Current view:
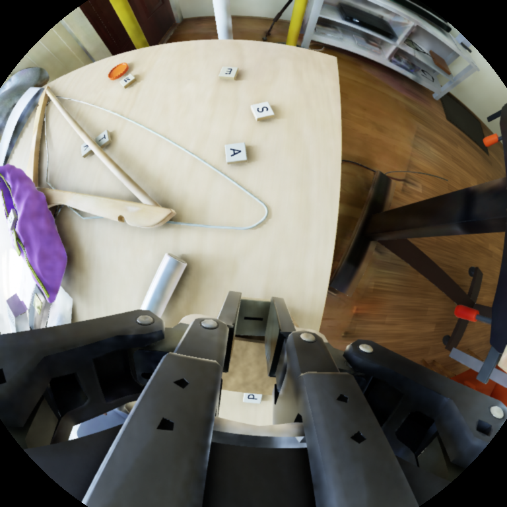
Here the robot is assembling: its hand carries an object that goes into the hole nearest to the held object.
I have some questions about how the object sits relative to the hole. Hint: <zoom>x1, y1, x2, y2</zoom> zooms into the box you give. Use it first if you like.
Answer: <zoom>200, 270, 300, 370</zoom>
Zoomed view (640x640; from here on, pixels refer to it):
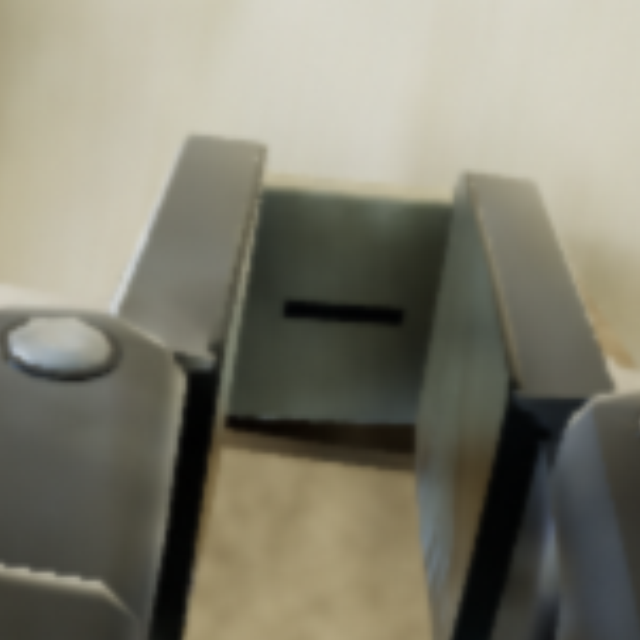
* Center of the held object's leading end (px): (316,408)
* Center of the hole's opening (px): (343,427)
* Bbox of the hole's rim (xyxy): [217, 391, 470, 461]
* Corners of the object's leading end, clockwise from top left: (194,387), (416,399), (438,427), (206,417)
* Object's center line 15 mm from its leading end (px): (345,234)
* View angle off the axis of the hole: 66°
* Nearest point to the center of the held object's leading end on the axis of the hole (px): (347,400)
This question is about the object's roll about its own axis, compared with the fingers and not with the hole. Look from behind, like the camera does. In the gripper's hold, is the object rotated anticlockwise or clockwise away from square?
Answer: It's rotated anticlockwise by 14 degrees.
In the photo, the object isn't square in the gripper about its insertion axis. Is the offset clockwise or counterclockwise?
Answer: Counterclockwise
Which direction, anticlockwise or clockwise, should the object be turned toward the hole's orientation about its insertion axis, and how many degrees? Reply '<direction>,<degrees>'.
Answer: clockwise,13
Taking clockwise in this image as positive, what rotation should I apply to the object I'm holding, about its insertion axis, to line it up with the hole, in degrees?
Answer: +13°
